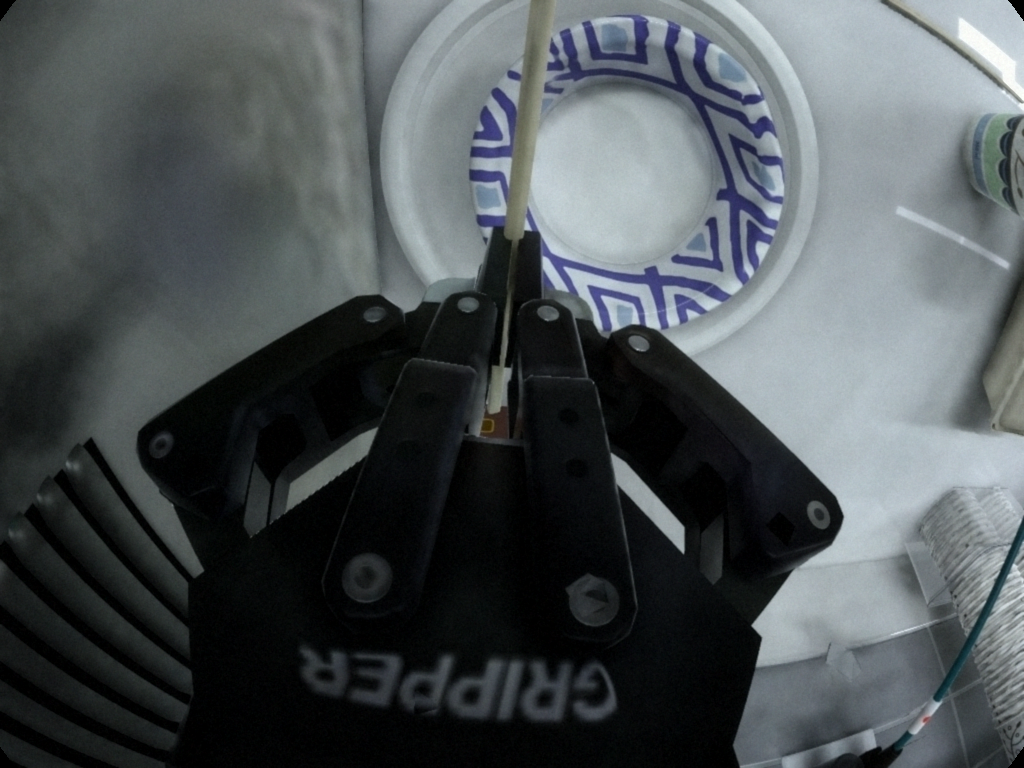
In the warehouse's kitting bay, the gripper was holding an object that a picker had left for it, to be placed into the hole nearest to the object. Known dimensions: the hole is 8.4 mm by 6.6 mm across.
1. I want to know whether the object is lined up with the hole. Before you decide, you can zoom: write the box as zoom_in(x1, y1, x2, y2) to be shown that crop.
zoom_in(450, 360, 550, 460)
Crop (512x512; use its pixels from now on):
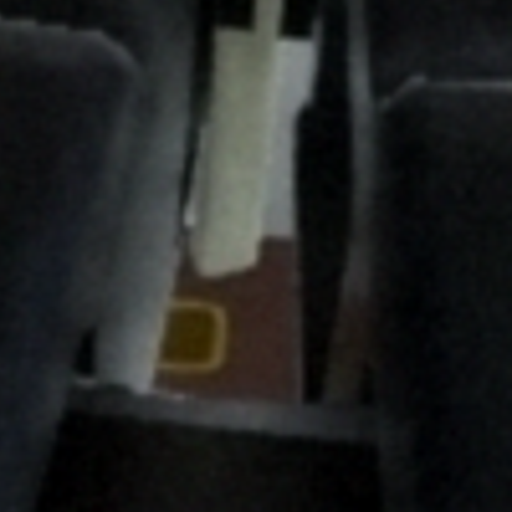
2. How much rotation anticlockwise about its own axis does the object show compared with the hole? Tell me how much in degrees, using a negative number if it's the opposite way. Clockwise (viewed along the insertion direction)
20
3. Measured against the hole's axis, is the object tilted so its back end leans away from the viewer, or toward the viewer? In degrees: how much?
1° away
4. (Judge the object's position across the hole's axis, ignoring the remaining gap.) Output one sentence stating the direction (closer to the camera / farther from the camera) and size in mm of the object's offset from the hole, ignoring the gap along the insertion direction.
The object is 3 mm farther from the camera.
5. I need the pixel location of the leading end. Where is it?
(223, 253)
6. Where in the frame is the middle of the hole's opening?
(177, 334)
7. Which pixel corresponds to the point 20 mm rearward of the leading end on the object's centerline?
(232, 167)
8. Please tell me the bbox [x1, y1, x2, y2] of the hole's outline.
[137, 304, 218, 365]
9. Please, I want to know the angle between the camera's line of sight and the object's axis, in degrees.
23
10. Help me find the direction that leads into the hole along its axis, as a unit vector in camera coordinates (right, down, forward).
[-0.09, 0.44, 0.89]
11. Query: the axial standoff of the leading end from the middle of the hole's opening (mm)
16
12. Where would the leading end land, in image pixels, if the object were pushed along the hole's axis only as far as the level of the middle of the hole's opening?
(215, 310)
